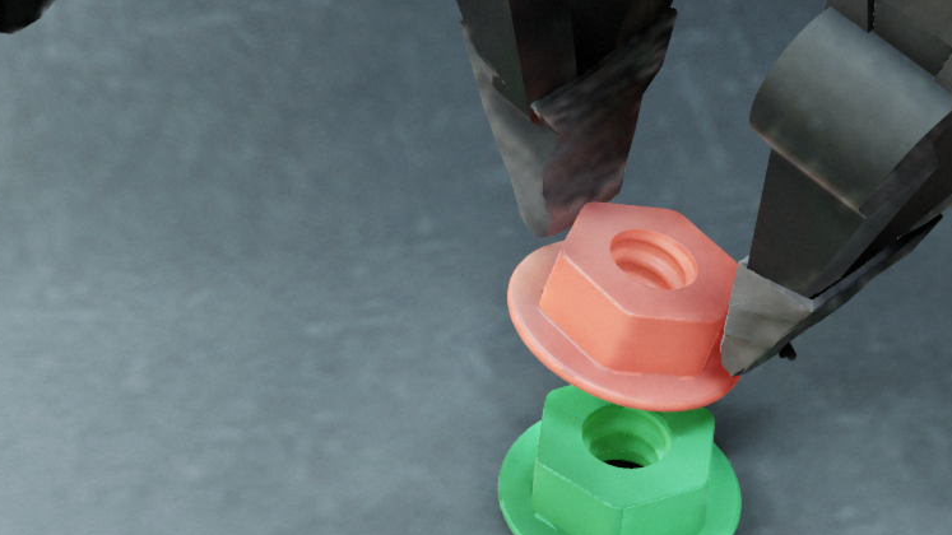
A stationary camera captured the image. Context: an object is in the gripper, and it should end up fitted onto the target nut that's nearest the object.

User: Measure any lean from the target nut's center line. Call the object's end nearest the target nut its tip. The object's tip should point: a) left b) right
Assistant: b
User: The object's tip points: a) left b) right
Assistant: a
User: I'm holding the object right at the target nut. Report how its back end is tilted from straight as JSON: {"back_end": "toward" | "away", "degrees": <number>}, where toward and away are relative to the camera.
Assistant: {"back_end": "away", "degrees": 6}
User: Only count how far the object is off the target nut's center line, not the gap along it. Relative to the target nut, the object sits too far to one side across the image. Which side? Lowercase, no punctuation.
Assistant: left
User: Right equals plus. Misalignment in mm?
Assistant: -2.1 mm
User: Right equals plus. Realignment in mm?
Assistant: 2.1 mm
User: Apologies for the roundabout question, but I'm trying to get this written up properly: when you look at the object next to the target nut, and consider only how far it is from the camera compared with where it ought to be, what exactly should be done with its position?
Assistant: Move it closer to the camera
